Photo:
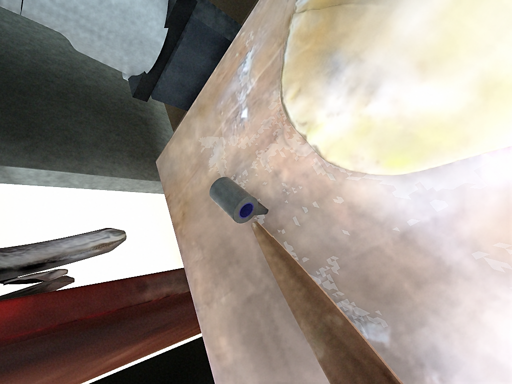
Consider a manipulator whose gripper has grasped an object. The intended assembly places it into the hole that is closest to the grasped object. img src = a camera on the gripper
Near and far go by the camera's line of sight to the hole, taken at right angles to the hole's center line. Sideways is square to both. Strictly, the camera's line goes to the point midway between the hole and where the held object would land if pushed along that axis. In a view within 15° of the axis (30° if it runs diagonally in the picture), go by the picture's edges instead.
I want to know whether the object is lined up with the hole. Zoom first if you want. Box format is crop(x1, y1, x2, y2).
crop(220, 190, 320, 290)
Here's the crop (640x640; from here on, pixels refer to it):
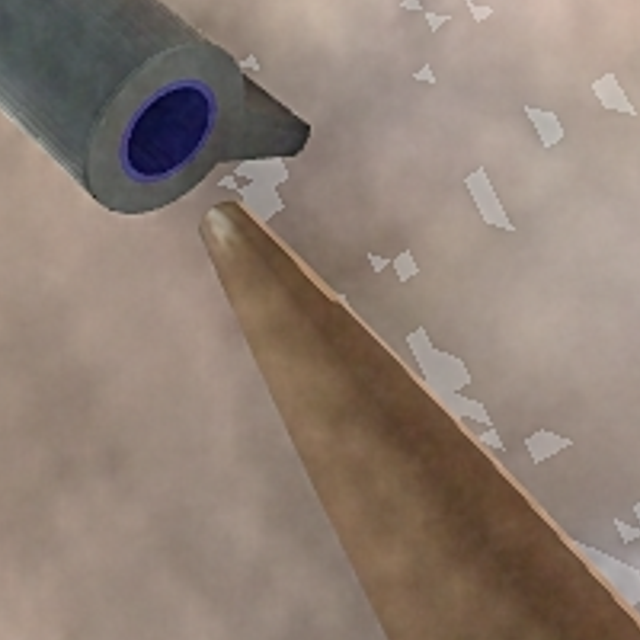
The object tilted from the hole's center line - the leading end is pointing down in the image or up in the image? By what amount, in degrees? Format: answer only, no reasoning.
up, 11°
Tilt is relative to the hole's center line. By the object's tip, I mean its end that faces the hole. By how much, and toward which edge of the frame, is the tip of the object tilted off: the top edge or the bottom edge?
11° toward the top edge
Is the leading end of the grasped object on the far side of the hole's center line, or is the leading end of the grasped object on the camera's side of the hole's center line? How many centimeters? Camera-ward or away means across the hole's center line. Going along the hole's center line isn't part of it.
far side, 0.2 cm
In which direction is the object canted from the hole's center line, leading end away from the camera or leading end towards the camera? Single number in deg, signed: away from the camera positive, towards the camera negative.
5
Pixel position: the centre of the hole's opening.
(169, 131)
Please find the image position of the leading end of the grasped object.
(219, 214)
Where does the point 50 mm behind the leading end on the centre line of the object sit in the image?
(451, 552)
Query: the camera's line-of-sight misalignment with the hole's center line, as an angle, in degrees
52°
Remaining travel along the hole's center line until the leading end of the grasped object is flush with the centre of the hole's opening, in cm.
1.2 cm
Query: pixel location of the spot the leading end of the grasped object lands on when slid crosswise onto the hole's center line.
(230, 184)
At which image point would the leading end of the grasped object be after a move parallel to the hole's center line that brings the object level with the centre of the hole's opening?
(158, 160)
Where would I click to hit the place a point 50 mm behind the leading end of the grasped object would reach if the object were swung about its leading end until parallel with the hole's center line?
(535, 494)
